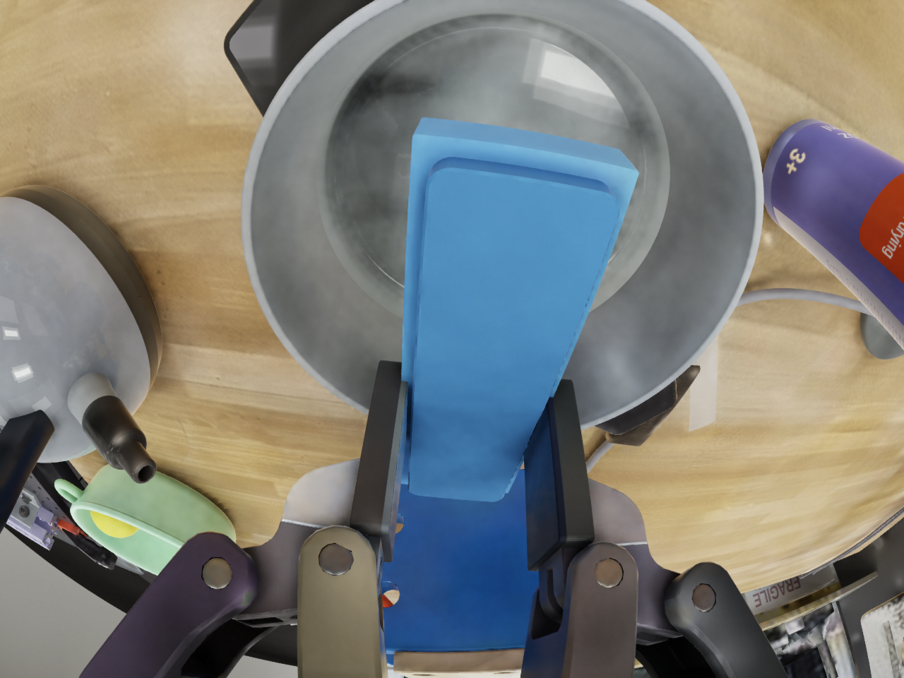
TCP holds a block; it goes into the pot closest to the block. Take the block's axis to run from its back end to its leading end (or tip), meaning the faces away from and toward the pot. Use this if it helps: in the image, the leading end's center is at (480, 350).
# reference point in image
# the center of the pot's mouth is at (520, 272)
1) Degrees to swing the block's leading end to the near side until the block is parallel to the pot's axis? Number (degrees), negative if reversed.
-3.0

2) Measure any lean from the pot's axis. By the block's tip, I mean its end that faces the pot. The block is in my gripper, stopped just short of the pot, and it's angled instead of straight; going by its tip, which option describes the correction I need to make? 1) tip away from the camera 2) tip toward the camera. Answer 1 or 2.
1

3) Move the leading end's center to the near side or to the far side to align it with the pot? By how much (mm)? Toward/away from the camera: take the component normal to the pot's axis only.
Near side, 11 mm

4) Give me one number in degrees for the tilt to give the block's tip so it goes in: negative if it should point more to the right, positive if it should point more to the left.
+3.8°

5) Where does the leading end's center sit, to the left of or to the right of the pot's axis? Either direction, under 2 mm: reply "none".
Left

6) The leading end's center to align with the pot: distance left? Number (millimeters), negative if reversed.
-11

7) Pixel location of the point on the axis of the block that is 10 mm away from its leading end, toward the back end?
(479, 386)

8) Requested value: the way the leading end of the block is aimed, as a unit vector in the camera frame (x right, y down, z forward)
[0.05, -0.69, 0.72]

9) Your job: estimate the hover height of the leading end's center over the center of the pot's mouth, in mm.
10 mm

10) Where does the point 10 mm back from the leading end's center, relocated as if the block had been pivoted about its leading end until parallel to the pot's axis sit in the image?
(482, 384)

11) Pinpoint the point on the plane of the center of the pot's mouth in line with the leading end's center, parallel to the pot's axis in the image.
(477, 320)

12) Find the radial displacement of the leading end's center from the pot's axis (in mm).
16 mm
